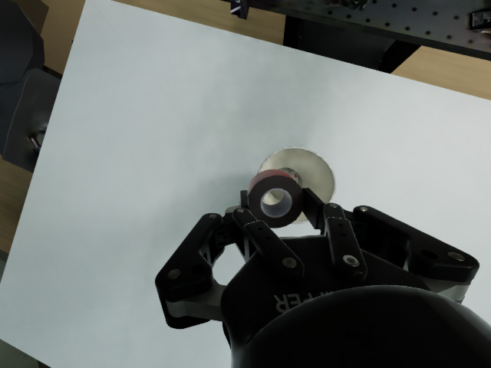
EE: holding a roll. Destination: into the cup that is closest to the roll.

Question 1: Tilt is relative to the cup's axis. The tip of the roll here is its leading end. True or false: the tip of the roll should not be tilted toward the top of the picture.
True

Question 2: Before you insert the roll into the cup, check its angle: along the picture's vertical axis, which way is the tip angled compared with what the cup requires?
Up

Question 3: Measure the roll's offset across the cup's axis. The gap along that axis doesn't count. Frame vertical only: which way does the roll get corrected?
Toward the top

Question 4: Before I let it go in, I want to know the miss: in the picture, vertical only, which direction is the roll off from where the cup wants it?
Down

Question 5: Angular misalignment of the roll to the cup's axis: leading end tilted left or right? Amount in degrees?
9 degrees left

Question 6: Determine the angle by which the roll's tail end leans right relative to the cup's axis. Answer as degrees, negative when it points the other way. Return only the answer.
+9
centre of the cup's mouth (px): (294, 184)
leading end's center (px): (271, 193)
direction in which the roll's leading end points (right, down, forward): [-0.03, -0.30, 0.95]

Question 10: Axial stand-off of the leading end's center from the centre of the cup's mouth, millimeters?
Unclear from nearly end-on: roughly 14 to 36 mm. A side view would settle it.
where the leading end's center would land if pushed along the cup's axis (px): (271, 192)
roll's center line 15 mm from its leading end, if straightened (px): (272, 194)
